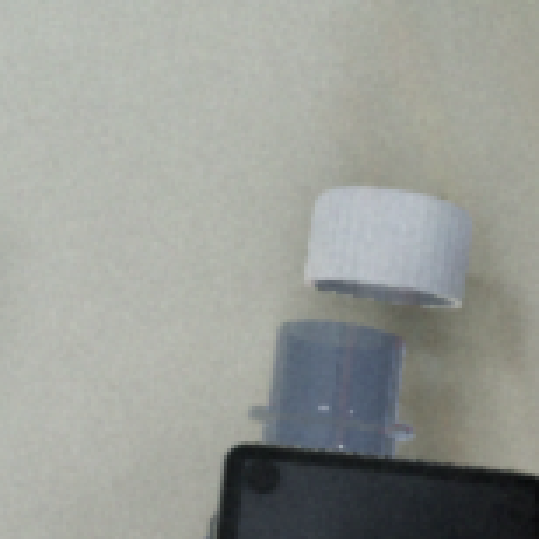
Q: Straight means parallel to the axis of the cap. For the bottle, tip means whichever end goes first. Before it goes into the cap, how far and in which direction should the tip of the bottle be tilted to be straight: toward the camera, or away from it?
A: 9° toward the camera
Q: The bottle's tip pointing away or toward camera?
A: away
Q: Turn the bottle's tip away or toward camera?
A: toward
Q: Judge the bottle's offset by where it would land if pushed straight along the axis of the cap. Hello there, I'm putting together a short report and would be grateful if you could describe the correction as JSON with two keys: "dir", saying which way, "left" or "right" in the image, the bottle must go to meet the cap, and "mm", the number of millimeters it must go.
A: {"dir": "right", "mm": 6.7}
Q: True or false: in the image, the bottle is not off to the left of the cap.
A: False
